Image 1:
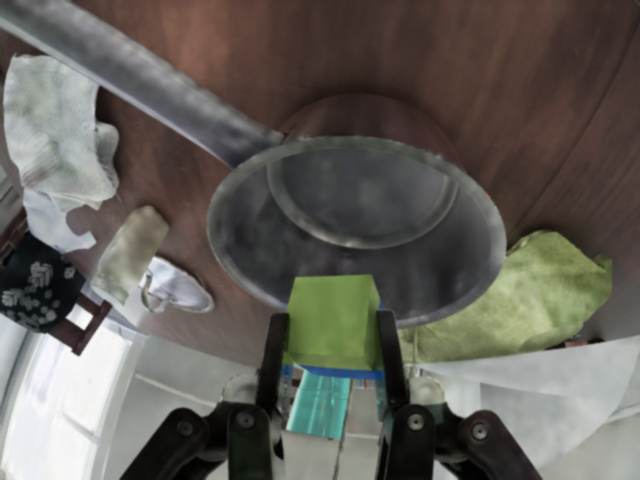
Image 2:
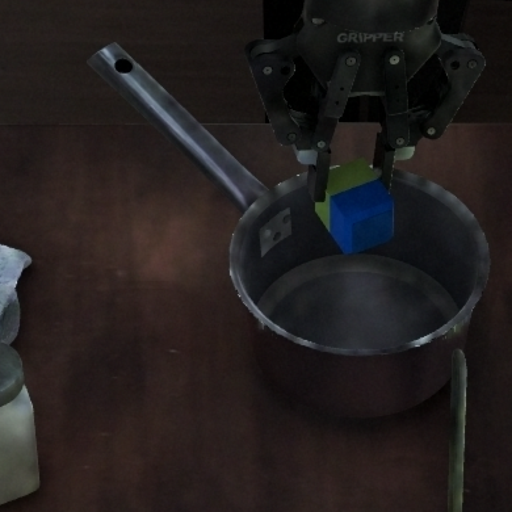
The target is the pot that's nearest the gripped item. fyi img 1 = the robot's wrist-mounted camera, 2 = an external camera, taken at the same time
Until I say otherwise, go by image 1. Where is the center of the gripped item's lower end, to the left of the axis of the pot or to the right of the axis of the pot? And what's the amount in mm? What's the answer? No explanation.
left, 1.4 mm
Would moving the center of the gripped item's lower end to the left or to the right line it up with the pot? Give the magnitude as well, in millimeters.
right, 1.4 mm
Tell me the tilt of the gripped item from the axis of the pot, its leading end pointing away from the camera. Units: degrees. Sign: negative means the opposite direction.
-1.1
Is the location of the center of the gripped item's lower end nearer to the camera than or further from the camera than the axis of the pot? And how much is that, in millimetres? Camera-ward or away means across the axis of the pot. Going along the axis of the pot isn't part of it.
nearer, 8.2 mm
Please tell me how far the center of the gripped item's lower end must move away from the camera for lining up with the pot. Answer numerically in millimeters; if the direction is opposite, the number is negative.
8.2
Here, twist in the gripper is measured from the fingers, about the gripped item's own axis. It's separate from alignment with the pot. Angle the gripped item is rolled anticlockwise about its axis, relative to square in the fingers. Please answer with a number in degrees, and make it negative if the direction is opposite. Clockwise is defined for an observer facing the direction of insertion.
16.0
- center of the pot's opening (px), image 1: (351, 274)
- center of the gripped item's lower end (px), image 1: (345, 299)
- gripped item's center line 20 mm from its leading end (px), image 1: (338, 341)
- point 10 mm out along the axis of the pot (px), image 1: (349, 290)
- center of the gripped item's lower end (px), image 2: (354, 224)
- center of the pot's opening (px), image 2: (358, 256)
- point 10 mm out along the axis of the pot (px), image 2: (358, 245)
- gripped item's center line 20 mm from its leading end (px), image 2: (354, 202)
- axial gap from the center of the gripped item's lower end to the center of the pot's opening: 19.3 mm
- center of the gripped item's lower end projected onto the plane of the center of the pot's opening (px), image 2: (354, 247)
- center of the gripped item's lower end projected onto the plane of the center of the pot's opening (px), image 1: (349, 264)
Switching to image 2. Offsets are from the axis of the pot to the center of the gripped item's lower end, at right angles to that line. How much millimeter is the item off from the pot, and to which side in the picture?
2.7 mm to the left
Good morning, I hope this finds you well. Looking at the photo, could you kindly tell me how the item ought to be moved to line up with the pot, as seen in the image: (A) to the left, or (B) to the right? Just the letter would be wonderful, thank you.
B
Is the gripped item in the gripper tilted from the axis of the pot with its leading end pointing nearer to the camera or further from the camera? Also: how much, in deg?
further, 1.2°
